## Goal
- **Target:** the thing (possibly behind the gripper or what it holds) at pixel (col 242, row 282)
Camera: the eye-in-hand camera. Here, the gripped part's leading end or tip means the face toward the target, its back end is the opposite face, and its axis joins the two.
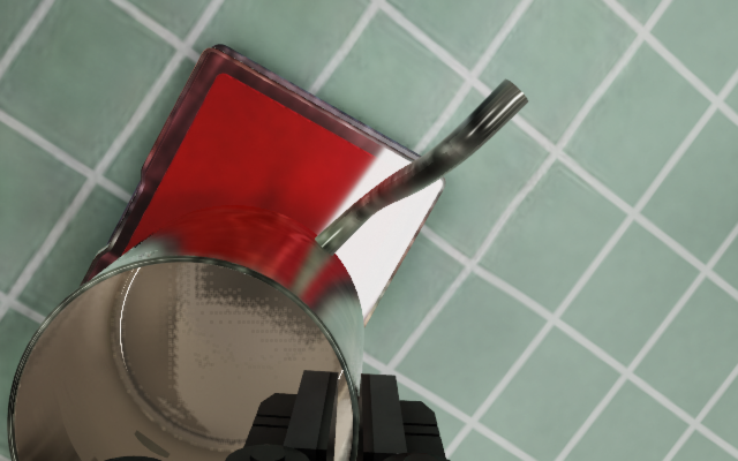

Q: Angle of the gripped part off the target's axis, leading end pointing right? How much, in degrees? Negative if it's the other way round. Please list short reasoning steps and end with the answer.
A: Leading end at [237, 330]
50 mm back along its center line: [209, 381]
If it were straight, that would be at [243, 407]
The difference has a component of 30.7 px left
At about 4.61 px/mm, that's 30.7 / 4.61 = 6.7 mm
Its back end leans asin(6.7 / 50) = 8° that way, so its leading end points right
Answer: 8
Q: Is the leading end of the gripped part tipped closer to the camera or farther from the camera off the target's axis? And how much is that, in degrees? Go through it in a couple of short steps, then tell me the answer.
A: Leading end at [237, 330]
50 mm back along its center line: [209, 381]
If it were straight, that would be at [243, 407]
The difference has a component of 28.0 px closer to the camera
At about 4.19 px/mm, that's 28.0 / 4.19 = 6.7 mm
Its back end leans asin(6.7 / 50) = 8° that way, so its leading end points farther from the camera
Answer: Farther, 8 degrees
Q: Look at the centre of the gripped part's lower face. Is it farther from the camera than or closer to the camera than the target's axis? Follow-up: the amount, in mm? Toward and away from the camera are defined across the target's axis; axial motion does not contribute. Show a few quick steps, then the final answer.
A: Leading end at [237, 330], target at [242, 282]
Gap along the axis ≈ 27.8 mm
Pushed straight on, it lands at [234, 300]
Its miss has a component of 17.0 px farther from the camera
Scale that way ≈ 3.04 px/mm
Offset = 17.0 / 3.04 = 5.6 mm
Answer: Farther, 5.6 mm
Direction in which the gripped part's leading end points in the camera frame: [-0.04, -0.10, 0.99]
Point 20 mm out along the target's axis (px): [244, 301]
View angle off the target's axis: 17 degrees
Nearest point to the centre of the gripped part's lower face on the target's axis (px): [245, 310]
